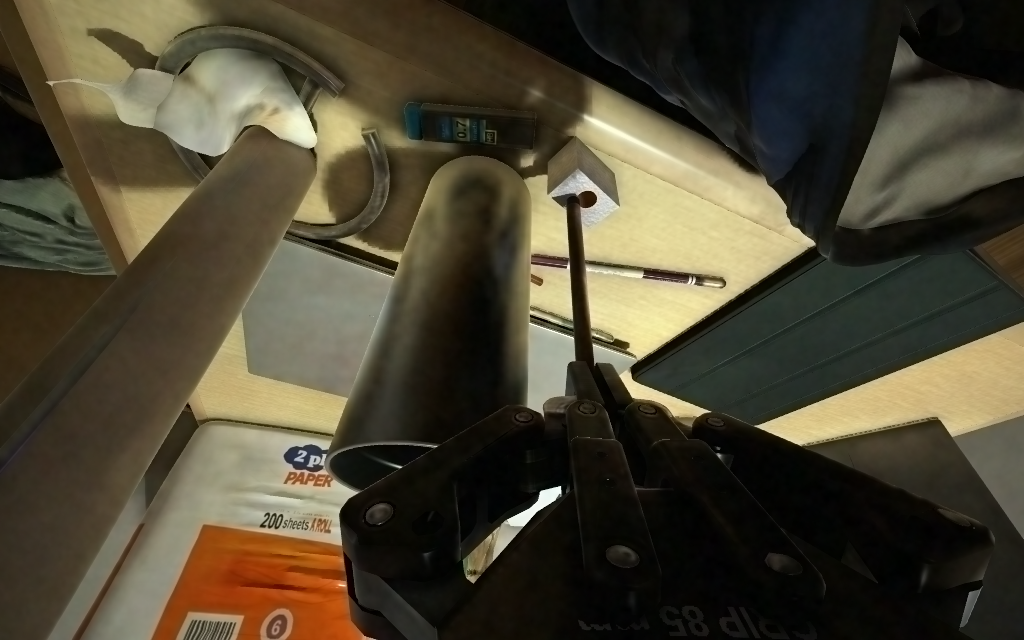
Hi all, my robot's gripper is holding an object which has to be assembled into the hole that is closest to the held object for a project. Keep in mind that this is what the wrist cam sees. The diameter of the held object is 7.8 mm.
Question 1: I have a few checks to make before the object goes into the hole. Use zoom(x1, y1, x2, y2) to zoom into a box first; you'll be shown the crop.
zoom(530, 160, 630, 260)
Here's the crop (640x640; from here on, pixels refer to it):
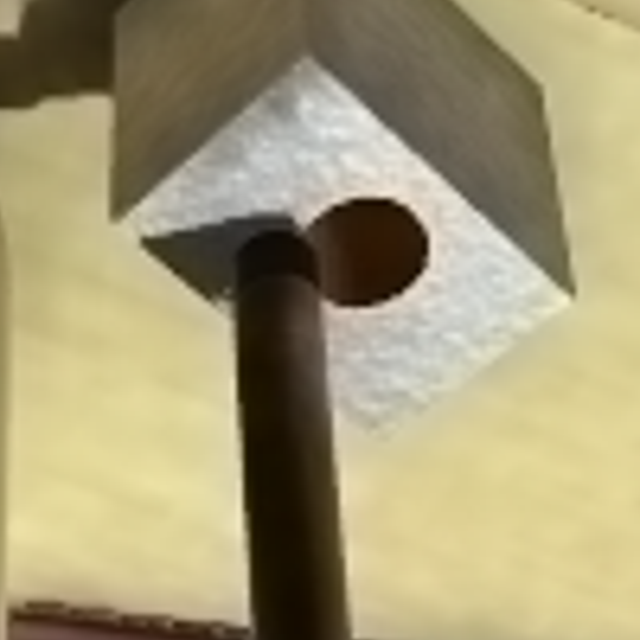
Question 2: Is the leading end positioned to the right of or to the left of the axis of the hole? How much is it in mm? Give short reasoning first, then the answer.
Leading end at [273, 259], hole at [363, 253]
Gap along the axis ≈ 2.0 mm
Pushed straight in, it lands at [272, 245]
Its miss has a component of 90.1 px to the left
Scale that way ≈ 11.3 px/mm
Offset = 90.1 / 11.3 = 8.0 mm
=> left, 8.0 mm
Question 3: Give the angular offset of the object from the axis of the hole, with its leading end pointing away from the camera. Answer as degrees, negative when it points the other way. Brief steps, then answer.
If it were straight, the object would be seen about 35° from end-on
It's seen about 39° from end-on
Its rear end leans 39 - 35 = 4° further from the camera, so its leading end points nearer to the camera
=> -4
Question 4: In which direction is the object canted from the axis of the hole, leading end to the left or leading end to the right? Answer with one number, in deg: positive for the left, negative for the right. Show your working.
Leading end at [273, 259]
30 mm back along its center line: [290, 495]
If it were straight, that would be at [283, 474]
The difference has a component of 5.9 px to the right
At about 12.25 px/mm, that's 5.9 / 12.25 = 0.5 mm
Its rear end leans asin(0.5 / 30) = 1° that way, so its leading end points to the left
=> 1
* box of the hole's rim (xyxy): [297, 197, 429, 307]
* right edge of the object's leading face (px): [317, 253]
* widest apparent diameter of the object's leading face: 89 px
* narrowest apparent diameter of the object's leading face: 69 px
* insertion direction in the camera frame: [0.07, -0.77, 0.63]
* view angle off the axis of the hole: 35°
